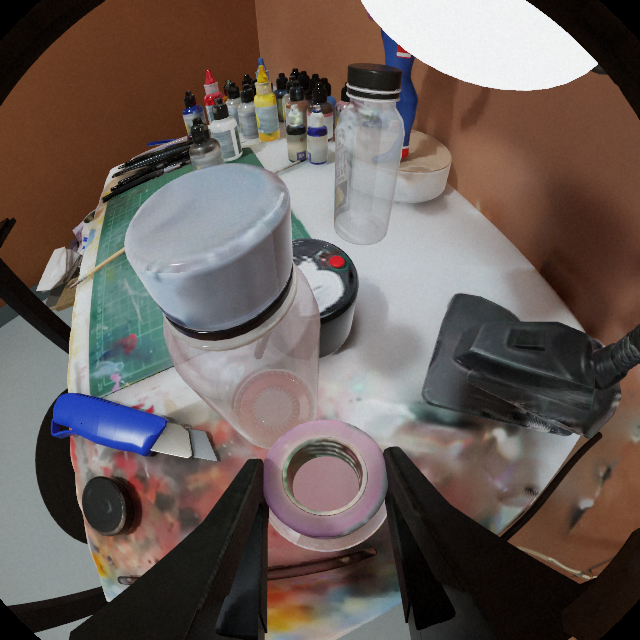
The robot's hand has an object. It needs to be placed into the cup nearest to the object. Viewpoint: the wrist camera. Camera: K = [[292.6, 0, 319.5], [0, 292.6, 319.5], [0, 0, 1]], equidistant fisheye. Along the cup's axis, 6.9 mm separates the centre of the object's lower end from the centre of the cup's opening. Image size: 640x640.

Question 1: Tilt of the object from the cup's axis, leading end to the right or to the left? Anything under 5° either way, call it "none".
none
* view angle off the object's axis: 13°
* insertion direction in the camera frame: [0.02, 0.52, 0.85]
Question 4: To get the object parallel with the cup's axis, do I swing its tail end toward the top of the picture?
no
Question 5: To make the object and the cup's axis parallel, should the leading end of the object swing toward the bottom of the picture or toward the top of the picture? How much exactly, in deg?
14° up
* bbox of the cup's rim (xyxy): [261, 426, 391, 548]
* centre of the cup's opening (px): (326, 488)
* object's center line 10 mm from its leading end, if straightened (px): (325, 486)
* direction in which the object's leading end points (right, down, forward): [0.04, 0.71, 0.70]
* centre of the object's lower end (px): (325, 486)
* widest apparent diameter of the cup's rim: 131 px
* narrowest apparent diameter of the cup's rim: 122 px
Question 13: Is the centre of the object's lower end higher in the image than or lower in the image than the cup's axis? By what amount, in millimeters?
1.2 mm higher
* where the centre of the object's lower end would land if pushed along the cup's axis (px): (325, 485)
